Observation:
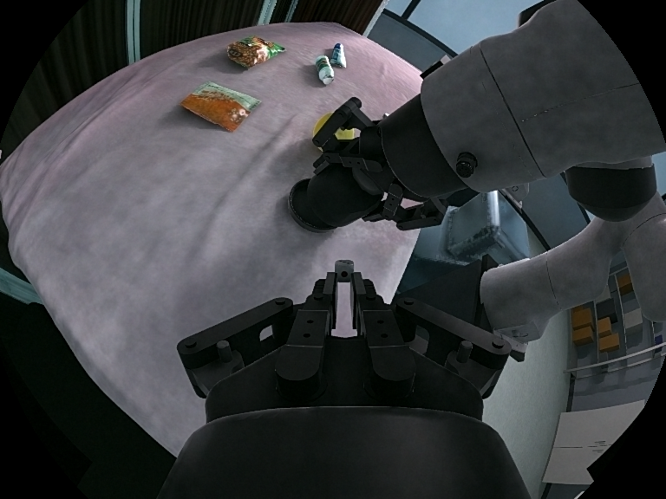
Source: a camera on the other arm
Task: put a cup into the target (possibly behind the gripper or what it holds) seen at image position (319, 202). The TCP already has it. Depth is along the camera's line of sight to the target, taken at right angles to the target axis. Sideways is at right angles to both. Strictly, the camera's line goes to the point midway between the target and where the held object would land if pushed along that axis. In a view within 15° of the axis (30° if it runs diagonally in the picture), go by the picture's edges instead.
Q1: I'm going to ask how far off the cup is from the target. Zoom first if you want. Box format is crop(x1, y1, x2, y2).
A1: crop(250, 130, 400, 280)
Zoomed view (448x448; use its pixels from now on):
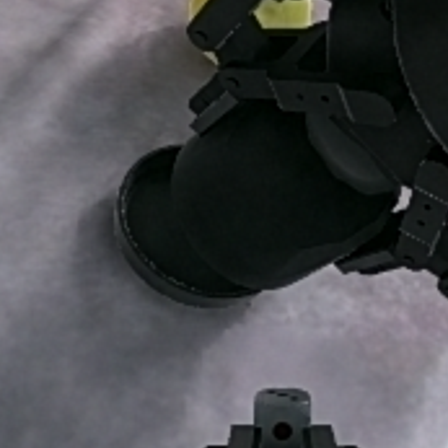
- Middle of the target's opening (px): (208, 215)
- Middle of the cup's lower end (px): (251, 204)
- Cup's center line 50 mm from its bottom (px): (325, 154)
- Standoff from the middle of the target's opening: 25.0 mm
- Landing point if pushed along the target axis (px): (230, 234)
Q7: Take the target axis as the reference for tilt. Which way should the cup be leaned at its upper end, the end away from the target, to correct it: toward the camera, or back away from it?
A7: Back away from it
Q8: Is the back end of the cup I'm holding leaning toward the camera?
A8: Yes.
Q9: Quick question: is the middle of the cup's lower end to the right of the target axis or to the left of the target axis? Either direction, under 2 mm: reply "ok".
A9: Right
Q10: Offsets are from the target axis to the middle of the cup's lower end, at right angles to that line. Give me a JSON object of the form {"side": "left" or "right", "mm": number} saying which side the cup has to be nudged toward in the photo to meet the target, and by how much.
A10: {"side": "left", "mm": 12.9}
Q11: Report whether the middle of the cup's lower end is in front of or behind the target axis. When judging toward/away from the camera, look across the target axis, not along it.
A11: In front
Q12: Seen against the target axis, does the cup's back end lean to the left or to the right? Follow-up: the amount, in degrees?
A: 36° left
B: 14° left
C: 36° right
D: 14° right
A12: D
